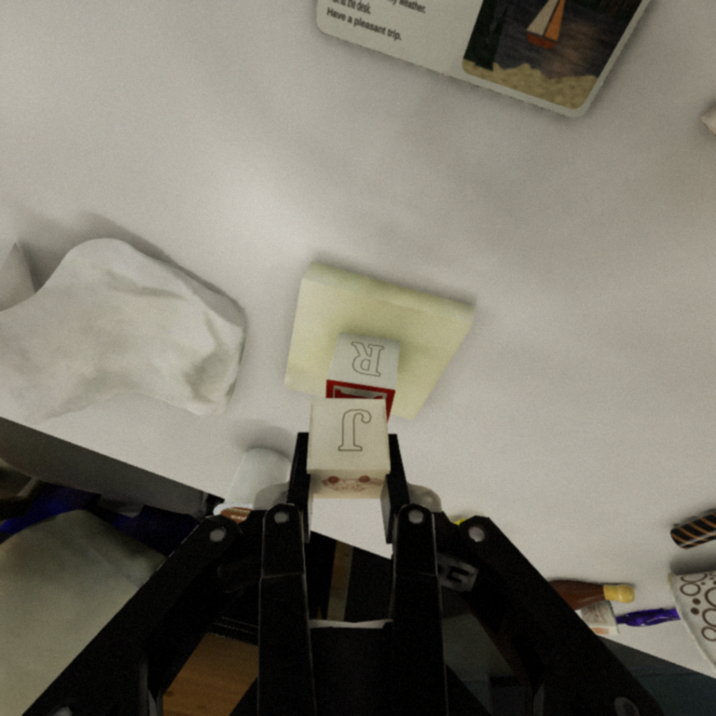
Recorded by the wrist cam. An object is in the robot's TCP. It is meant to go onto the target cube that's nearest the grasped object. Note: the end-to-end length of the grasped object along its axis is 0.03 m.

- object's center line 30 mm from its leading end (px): (347, 483)
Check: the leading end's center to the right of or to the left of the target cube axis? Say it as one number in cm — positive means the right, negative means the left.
-0.37
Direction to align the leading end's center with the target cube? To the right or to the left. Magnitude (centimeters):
right, 0.37 cm
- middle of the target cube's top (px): (357, 406)
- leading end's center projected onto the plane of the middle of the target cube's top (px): (349, 405)
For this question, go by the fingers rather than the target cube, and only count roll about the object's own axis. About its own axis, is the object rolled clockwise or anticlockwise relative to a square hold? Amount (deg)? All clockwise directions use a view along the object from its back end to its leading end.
0 degrees
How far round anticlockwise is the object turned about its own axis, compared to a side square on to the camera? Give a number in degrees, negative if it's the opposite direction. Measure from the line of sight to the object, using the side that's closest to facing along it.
-2
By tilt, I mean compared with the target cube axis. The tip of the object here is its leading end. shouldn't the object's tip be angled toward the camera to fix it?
no
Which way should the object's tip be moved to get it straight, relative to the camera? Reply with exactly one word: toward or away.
away
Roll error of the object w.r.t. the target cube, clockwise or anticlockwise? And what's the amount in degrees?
anticlockwise, 2 degrees
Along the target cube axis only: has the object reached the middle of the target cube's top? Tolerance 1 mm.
no
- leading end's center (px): (347, 416)
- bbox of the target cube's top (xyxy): [324, 378, 396, 430]
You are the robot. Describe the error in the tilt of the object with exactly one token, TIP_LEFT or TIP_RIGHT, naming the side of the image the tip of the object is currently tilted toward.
TIP_LEFT
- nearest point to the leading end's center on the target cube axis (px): (356, 417)
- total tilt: 10 degrees
